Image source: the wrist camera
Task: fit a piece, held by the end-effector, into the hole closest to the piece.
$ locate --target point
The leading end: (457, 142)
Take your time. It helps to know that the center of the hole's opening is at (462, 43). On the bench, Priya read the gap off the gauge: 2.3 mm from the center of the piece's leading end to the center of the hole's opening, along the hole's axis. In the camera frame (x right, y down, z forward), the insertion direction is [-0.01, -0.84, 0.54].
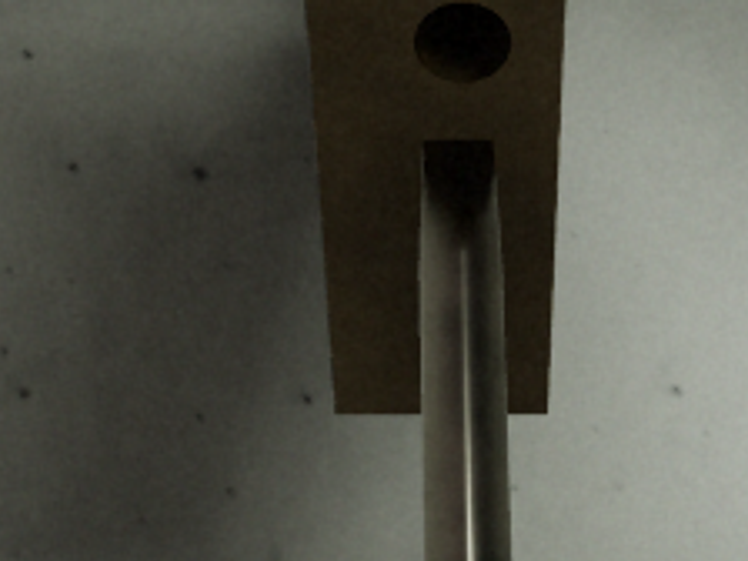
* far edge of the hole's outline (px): (462, 82)
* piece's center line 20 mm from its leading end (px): (464, 423)
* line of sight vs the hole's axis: 38.6°
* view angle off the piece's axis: 48.9°
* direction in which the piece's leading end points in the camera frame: [-0.03, -0.91, 0.42]
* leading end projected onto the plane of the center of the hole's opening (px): (457, 116)
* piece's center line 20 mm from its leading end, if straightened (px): (457, 392)

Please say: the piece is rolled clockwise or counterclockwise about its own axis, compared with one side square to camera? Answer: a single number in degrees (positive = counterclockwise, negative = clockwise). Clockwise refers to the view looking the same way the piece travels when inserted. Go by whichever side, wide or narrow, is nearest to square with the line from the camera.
-0.8

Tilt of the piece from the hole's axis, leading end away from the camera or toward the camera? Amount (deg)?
toward, 7.9°

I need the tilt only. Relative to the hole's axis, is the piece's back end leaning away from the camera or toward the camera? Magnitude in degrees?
away, 7.9°

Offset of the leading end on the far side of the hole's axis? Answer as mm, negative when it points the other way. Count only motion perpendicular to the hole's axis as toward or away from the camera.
5.3

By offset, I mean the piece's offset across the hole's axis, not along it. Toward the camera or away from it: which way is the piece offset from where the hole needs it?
Away

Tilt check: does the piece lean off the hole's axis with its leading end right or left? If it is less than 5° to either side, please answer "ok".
ok
